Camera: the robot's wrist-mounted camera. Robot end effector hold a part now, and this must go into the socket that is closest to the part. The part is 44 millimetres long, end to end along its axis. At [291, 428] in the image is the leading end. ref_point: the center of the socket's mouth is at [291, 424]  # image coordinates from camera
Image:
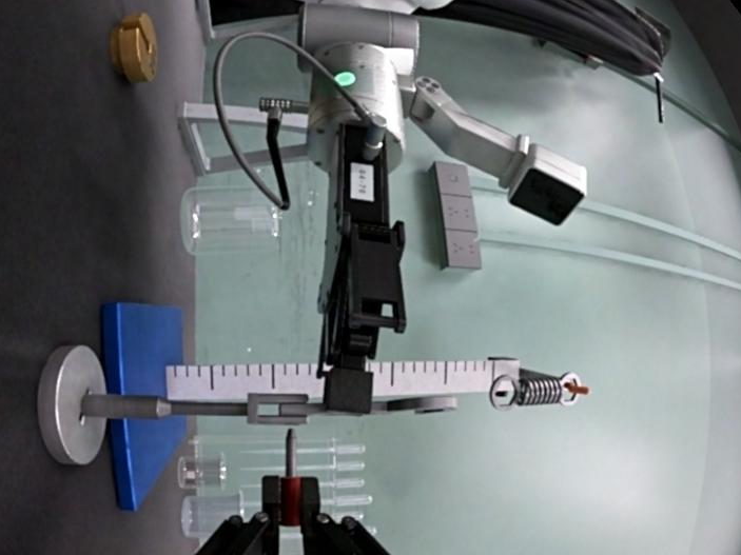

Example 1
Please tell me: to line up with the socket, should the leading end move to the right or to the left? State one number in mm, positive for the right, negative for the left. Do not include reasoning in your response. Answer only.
0.3
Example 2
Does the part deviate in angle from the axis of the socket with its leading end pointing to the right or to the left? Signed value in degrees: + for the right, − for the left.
0
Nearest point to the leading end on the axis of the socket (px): [291, 427]
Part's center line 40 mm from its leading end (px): [290, 517]
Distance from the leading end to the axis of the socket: 5.5 mm
